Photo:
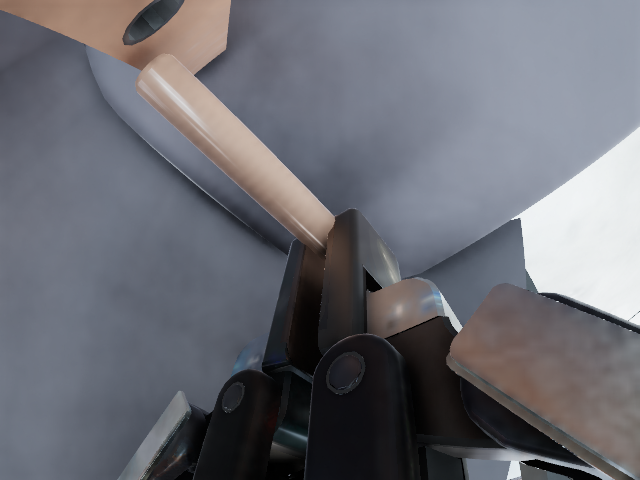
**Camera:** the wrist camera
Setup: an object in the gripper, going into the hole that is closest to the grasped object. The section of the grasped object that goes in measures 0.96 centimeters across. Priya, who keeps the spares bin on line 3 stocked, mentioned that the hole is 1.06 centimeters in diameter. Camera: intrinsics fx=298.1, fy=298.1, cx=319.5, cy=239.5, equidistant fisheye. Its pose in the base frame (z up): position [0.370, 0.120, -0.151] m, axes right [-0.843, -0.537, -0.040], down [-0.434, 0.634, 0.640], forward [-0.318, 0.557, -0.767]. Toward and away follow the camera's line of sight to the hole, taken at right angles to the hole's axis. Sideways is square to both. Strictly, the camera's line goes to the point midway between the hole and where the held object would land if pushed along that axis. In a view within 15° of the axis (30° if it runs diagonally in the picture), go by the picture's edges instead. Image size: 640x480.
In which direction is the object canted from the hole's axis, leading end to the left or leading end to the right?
Left
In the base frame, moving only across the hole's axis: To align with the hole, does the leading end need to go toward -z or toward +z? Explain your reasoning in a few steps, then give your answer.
Move to the right ≈ 6.3 mm, along [-0.35, -0.82, -0.45]
Move away from the viewer ≈ -7.6 mm, along [0.18, 0.41, -0.89]
z: 6.3 × -0.45 + -7.6 × -0.89 = 3.9 mm
Final answer: +z
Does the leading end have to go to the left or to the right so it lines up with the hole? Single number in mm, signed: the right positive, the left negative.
6.3
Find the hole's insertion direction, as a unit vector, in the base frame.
[0.92, -0.39, 0.00]
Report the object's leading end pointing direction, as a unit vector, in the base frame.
[0.94, -0.33, 0.05]
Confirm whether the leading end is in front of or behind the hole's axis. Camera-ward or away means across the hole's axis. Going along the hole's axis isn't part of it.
Behind
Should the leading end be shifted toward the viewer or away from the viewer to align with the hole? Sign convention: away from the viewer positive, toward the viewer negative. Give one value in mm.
-7.6
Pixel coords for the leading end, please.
(149, 69)
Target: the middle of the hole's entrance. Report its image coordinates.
(154, 18)
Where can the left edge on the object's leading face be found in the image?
(132, 88)
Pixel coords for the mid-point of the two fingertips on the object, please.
(346, 248)
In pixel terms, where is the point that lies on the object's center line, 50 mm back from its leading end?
(317, 229)
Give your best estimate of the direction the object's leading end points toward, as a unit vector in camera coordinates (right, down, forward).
[-0.62, -0.58, -0.53]
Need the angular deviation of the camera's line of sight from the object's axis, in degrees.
75 deg
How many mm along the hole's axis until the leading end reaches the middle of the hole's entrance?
4.8 mm
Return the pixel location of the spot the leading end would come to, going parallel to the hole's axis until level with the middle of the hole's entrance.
(135, 52)
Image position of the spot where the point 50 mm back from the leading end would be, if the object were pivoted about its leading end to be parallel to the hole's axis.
(305, 243)
